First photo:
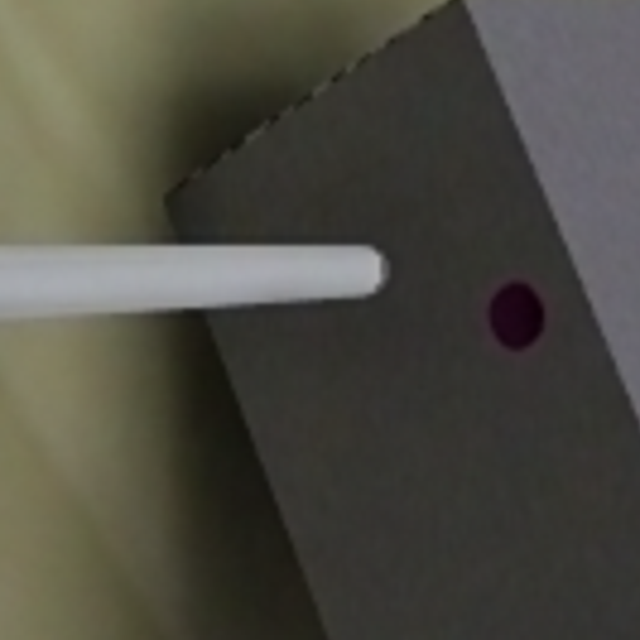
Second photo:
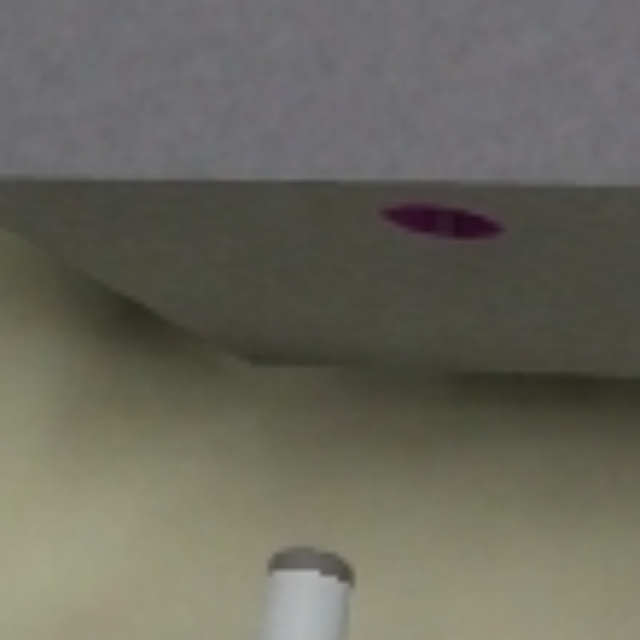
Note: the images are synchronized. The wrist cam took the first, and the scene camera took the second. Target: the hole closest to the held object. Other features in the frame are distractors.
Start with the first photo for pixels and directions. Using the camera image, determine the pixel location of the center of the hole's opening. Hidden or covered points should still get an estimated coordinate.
(516, 316)

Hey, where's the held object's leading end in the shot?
(367, 270)

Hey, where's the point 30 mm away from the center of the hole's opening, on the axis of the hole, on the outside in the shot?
(254, 326)

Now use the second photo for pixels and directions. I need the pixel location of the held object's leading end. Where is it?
(312, 562)

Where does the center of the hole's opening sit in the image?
(442, 221)

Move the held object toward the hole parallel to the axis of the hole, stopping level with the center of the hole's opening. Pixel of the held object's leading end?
(359, 211)

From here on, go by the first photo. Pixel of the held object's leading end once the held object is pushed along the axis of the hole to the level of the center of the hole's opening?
(514, 266)

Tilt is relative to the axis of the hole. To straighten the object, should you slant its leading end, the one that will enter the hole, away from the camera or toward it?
toward

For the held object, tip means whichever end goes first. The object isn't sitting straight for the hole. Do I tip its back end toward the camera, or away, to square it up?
Away

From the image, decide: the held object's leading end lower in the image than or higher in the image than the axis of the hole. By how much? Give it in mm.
4.0 mm higher

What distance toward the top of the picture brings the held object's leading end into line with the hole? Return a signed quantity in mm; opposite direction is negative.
-4.0

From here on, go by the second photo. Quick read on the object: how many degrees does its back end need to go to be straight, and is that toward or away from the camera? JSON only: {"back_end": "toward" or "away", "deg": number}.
{"back_end": "away", "deg": 10.5}
